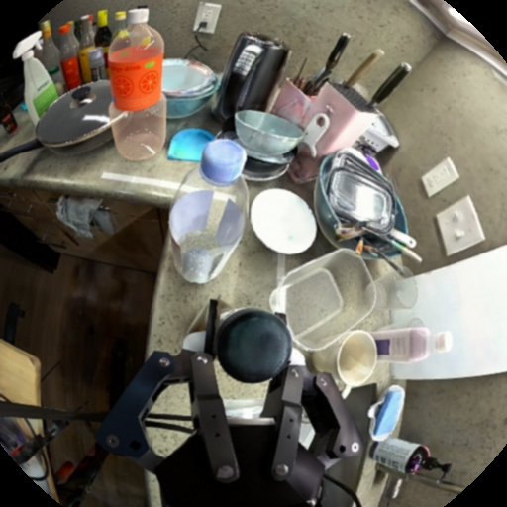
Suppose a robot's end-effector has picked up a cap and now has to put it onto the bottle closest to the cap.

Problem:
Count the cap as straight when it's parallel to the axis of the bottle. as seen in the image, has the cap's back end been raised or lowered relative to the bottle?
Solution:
it's been lowered.
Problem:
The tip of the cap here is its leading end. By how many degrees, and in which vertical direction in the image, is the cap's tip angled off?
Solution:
12.6° up
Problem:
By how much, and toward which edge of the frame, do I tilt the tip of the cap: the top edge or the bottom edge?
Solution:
12.6° toward the bottom edge
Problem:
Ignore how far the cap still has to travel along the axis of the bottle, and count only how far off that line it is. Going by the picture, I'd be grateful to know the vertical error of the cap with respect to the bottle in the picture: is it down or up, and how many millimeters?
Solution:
Down, 5 mm
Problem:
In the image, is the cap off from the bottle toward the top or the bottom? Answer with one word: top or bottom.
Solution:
bottom
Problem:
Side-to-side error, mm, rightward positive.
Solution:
-3 mm
